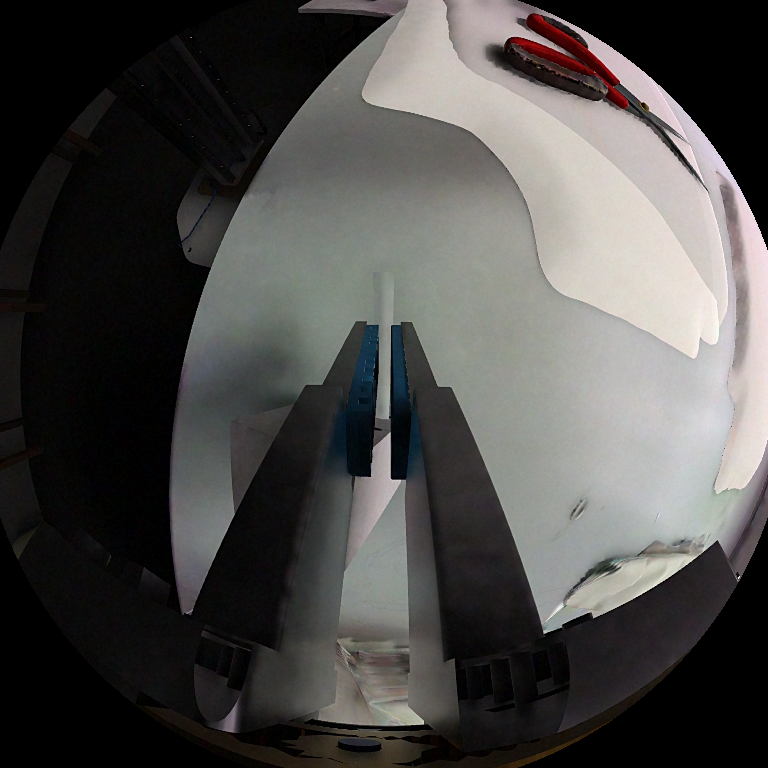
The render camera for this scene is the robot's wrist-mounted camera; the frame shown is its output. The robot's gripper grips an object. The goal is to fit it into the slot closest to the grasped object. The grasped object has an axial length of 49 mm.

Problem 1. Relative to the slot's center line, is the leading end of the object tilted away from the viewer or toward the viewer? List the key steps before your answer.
If it were straight, the object would be seen about 75° from end-on
It's seen about 67° from end-on
Its rear end leans 75 - 67 = 8° toward the viewer, so its leading end points away from the viewer
Answer: Away
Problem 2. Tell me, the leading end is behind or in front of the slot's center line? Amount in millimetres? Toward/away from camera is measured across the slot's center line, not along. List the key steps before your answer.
Leading end at (381, 418), slot at (369, 427)
Gap along the axis ≈ 4.3 mm
Pushed straight in, it lands at (380, 430)
Its miss has a component of 0.8 px toward the viewer
Scale that way ≈ 0.83 px/mm
Offset = 0.8 / 0.83 = 1.0 mm
Answer: In front, 1.0 mm
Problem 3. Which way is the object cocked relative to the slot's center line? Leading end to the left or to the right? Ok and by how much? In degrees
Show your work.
Leading end at (381, 418)
30 mm back along its center line: (382, 330)
If it were straight, that would be at (395, 331)
The difference has a component of 12.8 px to the left
At about 3.08 px/mm, that's 12.8 / 3.08 = 4.2 mm
Its rear end leans asin(4.2 / 30) = 8° that way, so its leading end points to the right
Answer: Right, 8 degrees
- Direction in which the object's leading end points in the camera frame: [-0.01, 0.96, 0.28]
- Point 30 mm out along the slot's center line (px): (382, 342)
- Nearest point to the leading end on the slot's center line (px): (371, 416)
